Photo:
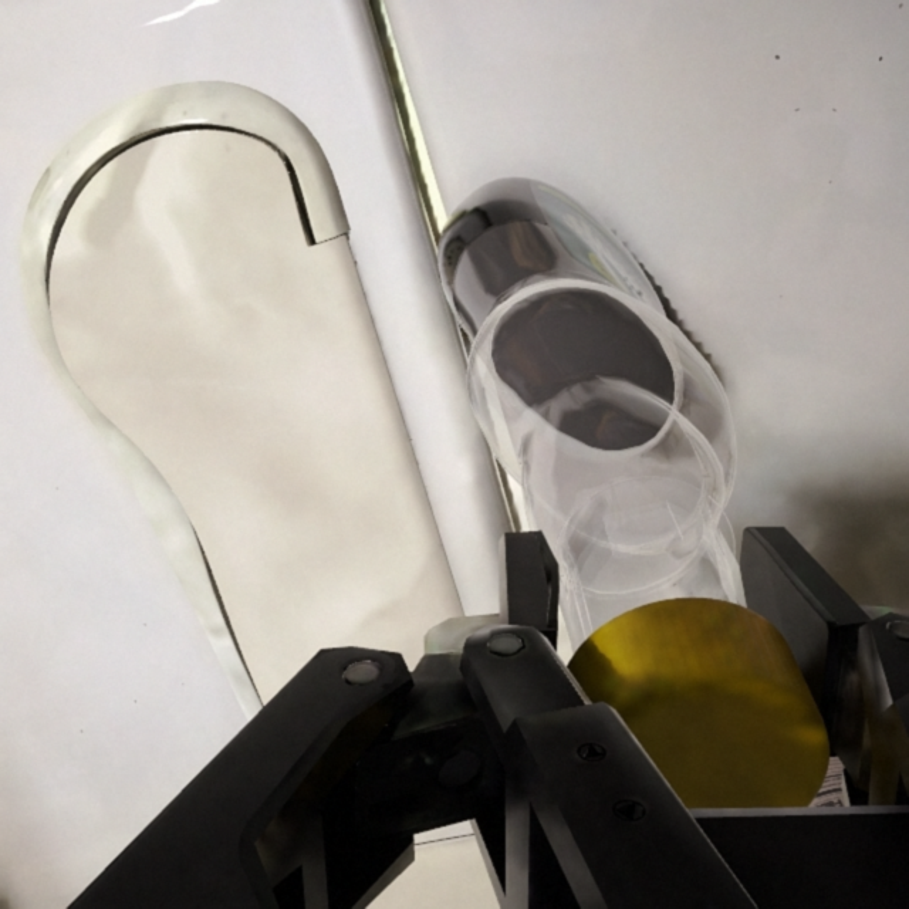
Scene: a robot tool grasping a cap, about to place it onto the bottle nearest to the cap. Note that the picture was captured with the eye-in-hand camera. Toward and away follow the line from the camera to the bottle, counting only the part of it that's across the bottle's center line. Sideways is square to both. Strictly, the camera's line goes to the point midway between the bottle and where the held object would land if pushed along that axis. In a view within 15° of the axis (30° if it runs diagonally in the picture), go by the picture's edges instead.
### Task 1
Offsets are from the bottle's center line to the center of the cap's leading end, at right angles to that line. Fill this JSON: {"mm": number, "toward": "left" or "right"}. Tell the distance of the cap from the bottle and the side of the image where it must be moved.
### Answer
{"mm": 1.8, "toward": "right"}
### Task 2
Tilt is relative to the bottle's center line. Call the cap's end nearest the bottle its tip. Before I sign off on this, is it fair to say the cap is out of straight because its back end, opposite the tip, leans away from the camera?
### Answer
Yes
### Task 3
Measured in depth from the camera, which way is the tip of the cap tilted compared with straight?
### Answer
Toward the camera
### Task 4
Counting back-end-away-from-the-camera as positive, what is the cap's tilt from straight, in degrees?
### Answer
5.5 degrees
